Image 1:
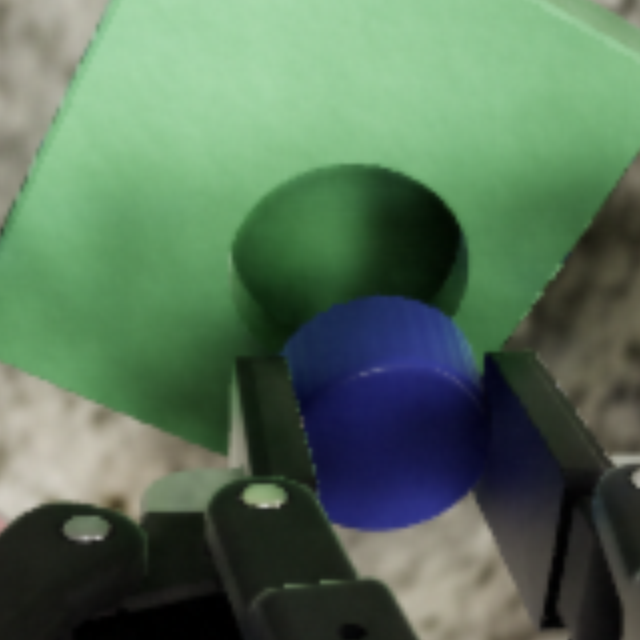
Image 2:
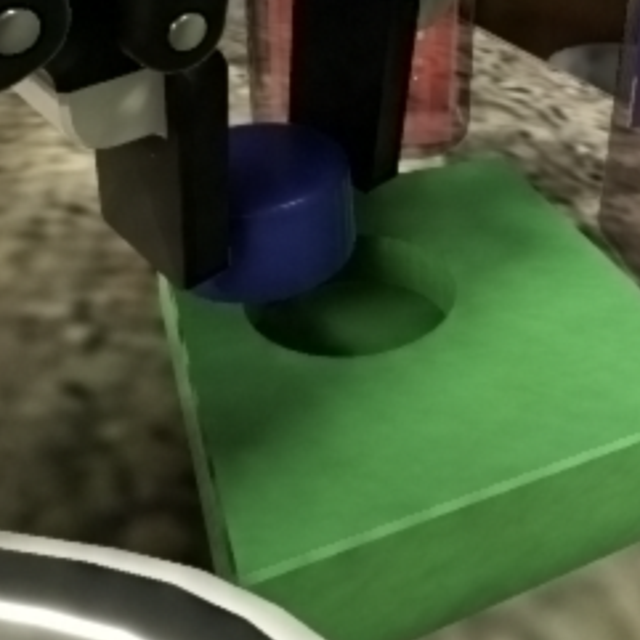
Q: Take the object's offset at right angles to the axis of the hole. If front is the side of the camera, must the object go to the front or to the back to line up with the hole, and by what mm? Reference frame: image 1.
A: To the front, 17.7 mm.
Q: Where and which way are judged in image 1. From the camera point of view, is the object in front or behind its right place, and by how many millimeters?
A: Behind, 17.7 mm
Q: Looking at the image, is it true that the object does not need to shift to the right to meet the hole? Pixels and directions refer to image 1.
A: Yes
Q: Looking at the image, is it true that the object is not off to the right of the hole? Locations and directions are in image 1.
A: No
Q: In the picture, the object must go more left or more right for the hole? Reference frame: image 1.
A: More left
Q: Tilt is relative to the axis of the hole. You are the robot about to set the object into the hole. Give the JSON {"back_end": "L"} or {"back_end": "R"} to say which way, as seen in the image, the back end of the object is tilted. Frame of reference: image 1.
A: {"back_end": "R"}
